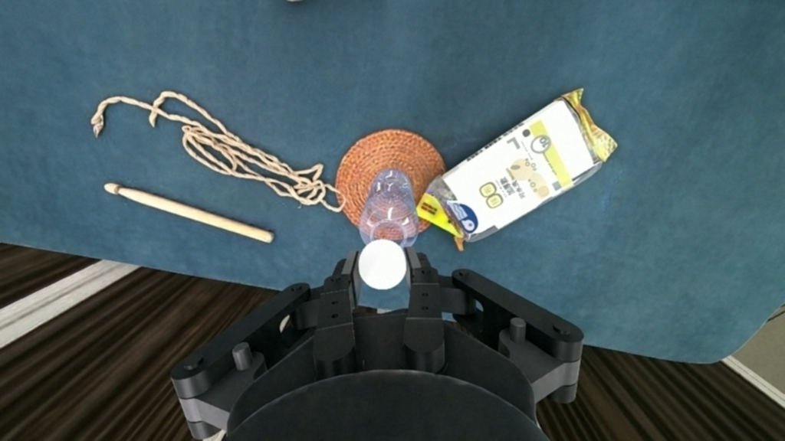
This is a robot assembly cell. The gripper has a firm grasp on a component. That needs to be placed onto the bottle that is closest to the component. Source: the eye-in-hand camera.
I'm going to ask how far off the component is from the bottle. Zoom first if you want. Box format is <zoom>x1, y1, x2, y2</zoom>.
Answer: <zoom>310, 190, 430, 310</zoom>
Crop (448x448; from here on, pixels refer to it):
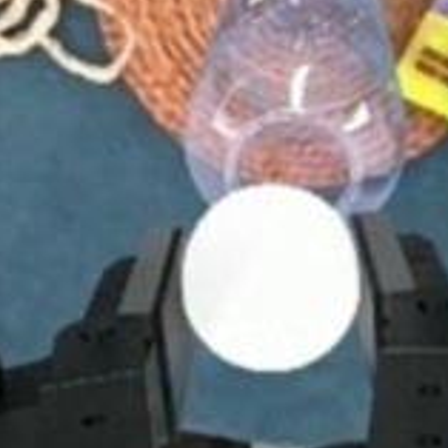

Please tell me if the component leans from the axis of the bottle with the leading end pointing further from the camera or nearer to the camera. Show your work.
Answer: Leading end at (271, 268)
10 mm back along its center line: (270, 283)
If it were straight, that would be at (268, 298)
The difference has a component of 14.0 px nearer to the camera
At about 5.0 px/mm, that's 14.0 / 5.0 = 2.8 mm
Its tail end leans asin(2.8 / 10) = 16° that way, so its leading end points further from the camera
Answer: further

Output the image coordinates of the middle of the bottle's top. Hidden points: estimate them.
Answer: (293, 173)

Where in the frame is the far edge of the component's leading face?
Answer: (264, 352)

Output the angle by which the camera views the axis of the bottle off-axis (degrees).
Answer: 25°

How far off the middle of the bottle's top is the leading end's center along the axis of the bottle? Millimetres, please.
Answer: 39.5 mm

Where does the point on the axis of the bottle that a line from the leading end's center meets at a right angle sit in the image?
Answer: (285, 265)

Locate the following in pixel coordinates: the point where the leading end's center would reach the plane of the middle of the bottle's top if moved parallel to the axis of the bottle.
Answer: (281, 176)
